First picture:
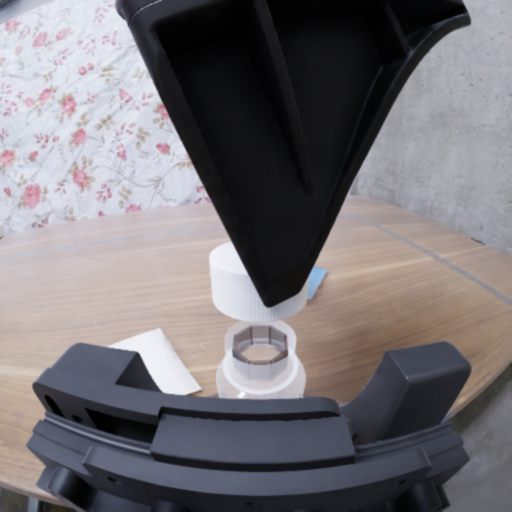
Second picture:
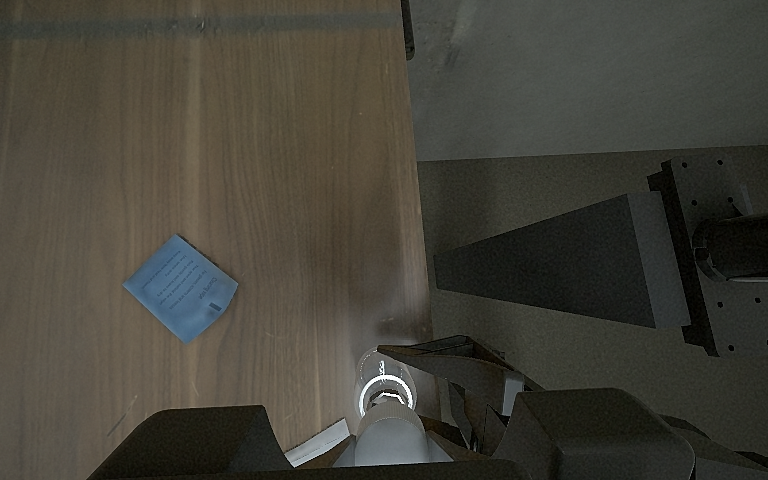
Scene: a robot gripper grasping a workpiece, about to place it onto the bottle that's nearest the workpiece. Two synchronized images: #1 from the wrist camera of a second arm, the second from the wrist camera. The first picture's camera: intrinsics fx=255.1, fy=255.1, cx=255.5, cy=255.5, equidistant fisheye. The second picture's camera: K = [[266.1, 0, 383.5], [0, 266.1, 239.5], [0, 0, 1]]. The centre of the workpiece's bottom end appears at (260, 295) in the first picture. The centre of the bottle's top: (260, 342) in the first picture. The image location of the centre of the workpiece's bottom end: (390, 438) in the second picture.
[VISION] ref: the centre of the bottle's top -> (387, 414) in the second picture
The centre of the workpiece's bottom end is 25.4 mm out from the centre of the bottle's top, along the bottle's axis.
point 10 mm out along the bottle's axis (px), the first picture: (260, 325)
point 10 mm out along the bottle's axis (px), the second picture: (388, 422)
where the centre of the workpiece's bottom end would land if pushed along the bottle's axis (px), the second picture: (387, 414)
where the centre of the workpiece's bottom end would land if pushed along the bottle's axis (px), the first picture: (260, 342)

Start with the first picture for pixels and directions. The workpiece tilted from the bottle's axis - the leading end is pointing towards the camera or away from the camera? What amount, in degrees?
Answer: towards, 3°

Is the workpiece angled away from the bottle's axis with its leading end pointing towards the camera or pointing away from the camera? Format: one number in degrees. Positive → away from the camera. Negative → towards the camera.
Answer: -3
